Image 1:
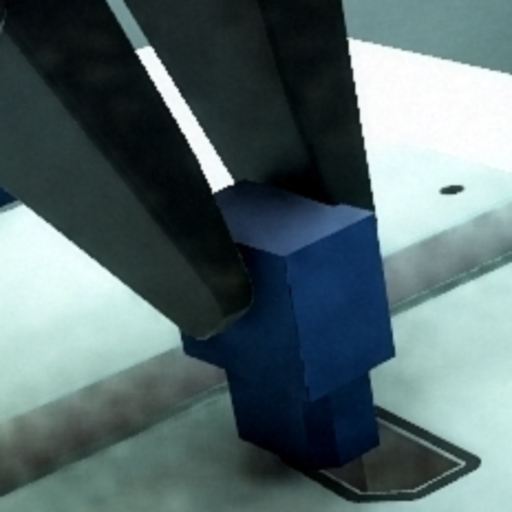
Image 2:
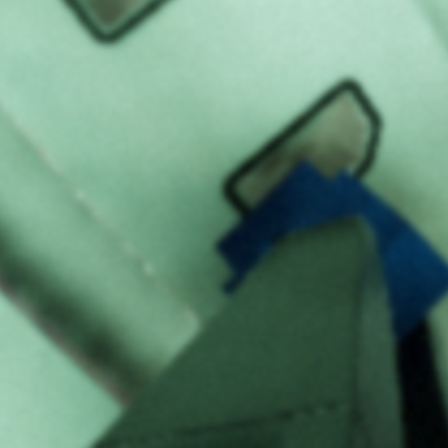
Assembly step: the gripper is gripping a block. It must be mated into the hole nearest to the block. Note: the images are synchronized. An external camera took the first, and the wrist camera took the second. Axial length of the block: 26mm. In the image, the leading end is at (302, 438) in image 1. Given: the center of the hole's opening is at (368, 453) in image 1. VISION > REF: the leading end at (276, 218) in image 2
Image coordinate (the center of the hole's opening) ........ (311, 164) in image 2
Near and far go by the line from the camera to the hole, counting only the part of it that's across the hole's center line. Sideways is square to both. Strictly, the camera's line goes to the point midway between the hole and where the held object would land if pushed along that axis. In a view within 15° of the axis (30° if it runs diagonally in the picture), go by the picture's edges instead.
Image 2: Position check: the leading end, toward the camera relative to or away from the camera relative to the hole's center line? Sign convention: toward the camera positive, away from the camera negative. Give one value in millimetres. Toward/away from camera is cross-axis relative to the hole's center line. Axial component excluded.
-2
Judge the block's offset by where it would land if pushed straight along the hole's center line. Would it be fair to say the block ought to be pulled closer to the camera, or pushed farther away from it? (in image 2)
pulled
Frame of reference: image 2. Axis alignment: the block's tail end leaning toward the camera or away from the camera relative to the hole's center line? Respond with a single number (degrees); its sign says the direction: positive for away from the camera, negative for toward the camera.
0
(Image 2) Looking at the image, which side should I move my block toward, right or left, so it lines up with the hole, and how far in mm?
Right, 8 mm
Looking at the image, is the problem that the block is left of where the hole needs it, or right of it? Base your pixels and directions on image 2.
It's left of it.
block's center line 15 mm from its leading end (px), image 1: (280, 314)
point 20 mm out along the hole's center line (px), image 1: (340, 282)
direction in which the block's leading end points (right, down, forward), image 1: [0.15, 0.88, 0.45]
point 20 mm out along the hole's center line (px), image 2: (387, 231)
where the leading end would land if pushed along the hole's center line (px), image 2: (275, 218)
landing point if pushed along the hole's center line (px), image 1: (303, 440)
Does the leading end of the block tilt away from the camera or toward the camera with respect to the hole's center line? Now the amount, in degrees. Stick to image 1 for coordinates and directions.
toward, 1°
